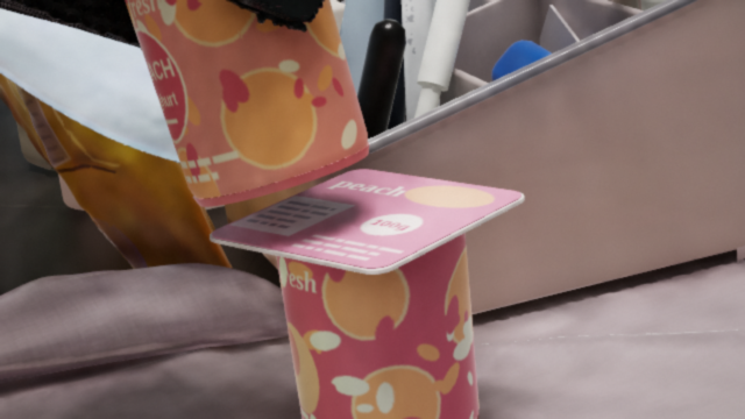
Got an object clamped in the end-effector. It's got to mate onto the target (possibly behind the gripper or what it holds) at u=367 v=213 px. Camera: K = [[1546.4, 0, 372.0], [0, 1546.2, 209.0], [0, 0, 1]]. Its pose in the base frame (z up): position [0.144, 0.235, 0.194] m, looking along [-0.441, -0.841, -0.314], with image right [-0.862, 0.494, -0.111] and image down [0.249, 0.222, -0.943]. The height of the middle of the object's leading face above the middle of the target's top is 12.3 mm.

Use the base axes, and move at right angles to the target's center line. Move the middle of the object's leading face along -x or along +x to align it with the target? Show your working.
Move right ≈ 20.7 mm, along [-0.90, 0.44, 0.00]
Move to the far side ≈ -1.1 mm, along [-0.44, -0.90, 0.00]
x: 20.7 × -0.9 + -1.1 × -0.44 = -18.1 mm
So: -x
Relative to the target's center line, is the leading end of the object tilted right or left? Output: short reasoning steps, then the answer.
Leading end at [283, 178]
30 mm back along its center line: [249, 68]
If it were straight, that would be at [268, 67]
The difference has a component of 19.6 px left
At about 3.87 px/mm, that's 19.6 / 3.87 = 5.1 mm
Its tail end leans asin(5.1 / 30) = 10° that way, so its leading end points right
So: right
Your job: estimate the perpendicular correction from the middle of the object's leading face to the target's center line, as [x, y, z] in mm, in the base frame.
[-18.1, 10.0, 0.0]
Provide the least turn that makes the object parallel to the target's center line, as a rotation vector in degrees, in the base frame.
[-13, -5, 0]
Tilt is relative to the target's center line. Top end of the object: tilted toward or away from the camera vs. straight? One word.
away
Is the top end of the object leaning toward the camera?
No
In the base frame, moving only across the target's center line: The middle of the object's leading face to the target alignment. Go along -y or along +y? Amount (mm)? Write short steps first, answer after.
Move right ≈ 20.7 mm, along [-0.90, 0.44, 0.00]
Move to the far side ≈ -1.1 mm, along [-0.44, -0.90, 0.00]
y: 20.7 × 0.44 + -1.1 × -0.9 = 10.1 mm
So: +y, 10.1 mm
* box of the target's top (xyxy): [200, 166, 533, 271]
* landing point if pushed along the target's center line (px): [289, 222]
